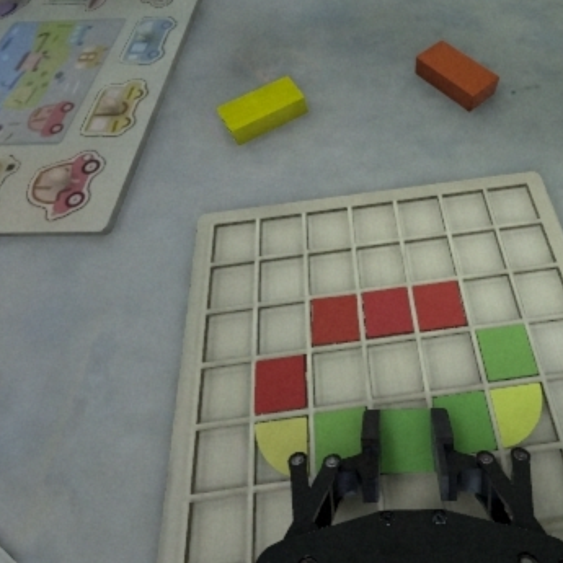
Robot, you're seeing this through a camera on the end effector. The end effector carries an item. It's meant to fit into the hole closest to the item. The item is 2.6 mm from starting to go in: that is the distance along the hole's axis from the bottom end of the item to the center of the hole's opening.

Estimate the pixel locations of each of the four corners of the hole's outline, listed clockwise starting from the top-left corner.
(372, 405), (426, 397), (436, 459), (379, 467)

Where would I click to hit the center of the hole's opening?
(403, 431)

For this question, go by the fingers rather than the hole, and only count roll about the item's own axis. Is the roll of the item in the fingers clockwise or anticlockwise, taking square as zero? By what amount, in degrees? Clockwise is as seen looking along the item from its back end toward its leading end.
0°

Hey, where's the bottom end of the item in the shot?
(405, 438)

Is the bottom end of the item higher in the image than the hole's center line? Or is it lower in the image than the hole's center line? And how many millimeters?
3.0 mm lower

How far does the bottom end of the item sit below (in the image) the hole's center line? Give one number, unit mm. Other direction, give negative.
3.0

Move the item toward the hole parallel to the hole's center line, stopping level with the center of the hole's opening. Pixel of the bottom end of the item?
(405, 438)

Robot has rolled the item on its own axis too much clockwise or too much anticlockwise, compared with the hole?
clockwise

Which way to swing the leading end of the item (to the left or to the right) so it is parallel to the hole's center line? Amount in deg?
Hard to tell from this view: somewhere between 12° left and 36° right. A closer look or another angle would help.

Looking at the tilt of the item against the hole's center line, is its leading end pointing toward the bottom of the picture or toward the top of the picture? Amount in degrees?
Unclear from this view: somewhere between 28° up and 16° down. A closer look or another angle would help.

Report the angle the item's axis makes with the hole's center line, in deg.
3
